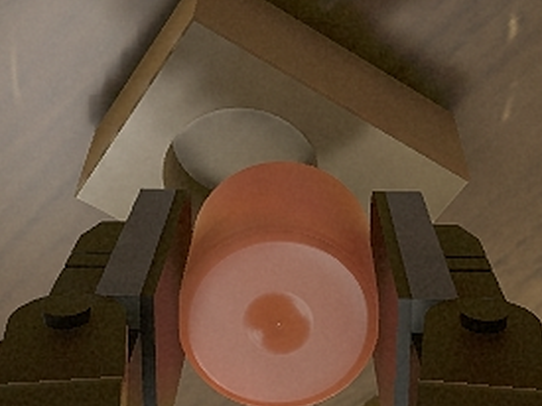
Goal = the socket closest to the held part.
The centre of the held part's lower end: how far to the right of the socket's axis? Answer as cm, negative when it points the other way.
0.75

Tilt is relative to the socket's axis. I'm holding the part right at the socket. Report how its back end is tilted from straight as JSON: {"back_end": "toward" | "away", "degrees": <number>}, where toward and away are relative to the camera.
{"back_end": "toward", "degrees": 11}

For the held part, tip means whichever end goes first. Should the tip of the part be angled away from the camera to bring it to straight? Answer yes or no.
no

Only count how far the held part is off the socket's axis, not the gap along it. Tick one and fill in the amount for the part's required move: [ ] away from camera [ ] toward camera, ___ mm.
Away from camera, 6.9 mm

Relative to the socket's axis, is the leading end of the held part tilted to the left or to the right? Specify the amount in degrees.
Right, 1 degree

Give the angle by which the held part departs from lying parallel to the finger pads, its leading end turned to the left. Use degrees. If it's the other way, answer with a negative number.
0

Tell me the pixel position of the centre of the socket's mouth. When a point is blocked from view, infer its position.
[240, 177]

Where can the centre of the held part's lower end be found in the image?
[282, 245]

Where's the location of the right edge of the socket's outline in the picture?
[319, 181]

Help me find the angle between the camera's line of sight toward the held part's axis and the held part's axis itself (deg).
24 degrees

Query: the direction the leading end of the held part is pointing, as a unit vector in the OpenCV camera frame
[0.01, -0.27, 0.96]

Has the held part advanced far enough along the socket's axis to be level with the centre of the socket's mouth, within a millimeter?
No

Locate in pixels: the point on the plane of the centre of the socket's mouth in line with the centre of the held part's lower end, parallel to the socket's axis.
[284, 146]

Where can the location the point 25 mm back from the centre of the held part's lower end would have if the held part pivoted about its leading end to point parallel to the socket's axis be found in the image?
[279, 356]

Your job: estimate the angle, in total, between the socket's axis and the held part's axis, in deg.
11 degrees
